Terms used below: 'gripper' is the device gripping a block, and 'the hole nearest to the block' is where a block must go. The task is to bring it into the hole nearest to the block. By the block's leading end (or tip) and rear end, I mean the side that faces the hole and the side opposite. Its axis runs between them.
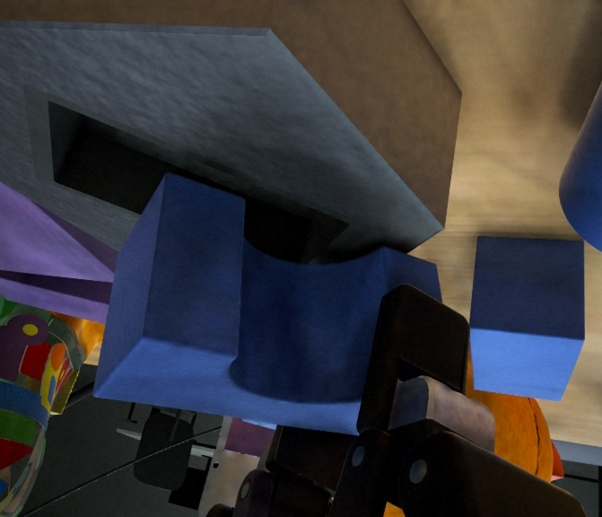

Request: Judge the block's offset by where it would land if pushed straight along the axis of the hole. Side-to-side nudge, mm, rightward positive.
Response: -26.1 mm
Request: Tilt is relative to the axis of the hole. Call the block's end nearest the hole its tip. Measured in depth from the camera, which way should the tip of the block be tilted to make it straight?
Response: Toward the camera
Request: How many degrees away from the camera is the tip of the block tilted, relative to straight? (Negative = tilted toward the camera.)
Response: 8.2°
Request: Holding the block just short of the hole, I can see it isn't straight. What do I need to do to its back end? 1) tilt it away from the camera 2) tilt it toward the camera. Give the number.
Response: 1
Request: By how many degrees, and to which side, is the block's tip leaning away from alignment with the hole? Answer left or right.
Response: 11.8 degrees, left
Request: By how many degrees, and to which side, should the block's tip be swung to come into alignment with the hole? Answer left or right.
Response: 11.8 degrees, right
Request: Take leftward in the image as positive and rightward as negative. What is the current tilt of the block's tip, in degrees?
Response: 11.8°
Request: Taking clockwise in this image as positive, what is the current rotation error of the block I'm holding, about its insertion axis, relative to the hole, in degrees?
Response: +9.2°
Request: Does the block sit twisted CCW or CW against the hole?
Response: It sits twisted 9.2° CW.
